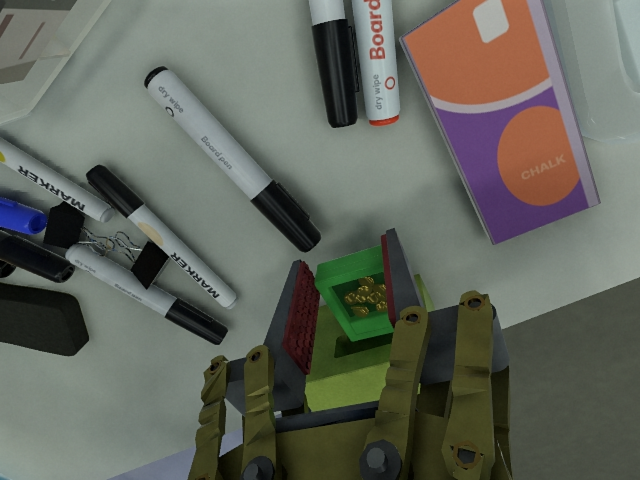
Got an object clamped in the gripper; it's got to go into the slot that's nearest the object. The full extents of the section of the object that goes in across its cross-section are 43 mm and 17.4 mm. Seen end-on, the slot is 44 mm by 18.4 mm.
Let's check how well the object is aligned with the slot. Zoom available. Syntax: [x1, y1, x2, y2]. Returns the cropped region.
[280, 170, 470, 360]
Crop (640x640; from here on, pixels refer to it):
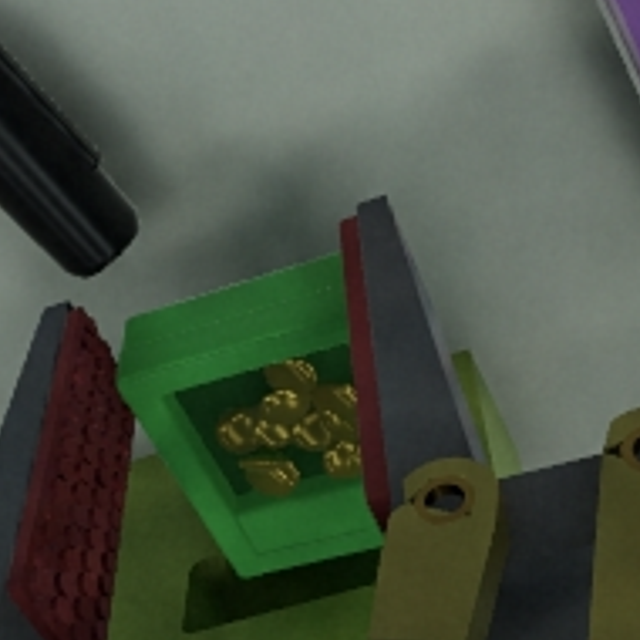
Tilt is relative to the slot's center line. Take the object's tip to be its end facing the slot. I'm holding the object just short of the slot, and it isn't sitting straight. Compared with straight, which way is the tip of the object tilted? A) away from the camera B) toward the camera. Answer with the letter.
A
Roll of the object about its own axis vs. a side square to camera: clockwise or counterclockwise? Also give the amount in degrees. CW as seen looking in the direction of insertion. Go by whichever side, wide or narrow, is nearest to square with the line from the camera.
clockwise, 18°
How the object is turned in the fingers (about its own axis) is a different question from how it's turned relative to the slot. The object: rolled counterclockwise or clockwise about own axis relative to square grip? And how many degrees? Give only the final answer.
0°
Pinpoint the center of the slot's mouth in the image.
[292, 568]
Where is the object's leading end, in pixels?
[349, 519]
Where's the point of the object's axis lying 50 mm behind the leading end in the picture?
[246, 329]
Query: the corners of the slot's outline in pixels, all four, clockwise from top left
[190, 563], [403, 500], [410, 574], [181, 636]
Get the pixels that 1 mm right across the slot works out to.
5.5
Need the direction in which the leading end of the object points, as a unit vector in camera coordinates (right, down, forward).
[0.43, 0.74, 0.52]
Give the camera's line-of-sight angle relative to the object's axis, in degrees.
42°
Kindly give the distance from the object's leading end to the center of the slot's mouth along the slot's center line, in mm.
2.5 mm
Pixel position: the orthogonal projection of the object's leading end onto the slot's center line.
[286, 558]
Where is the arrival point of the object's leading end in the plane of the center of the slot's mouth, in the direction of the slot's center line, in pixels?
[355, 529]
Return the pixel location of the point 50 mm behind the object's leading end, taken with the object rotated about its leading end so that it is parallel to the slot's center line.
[229, 307]
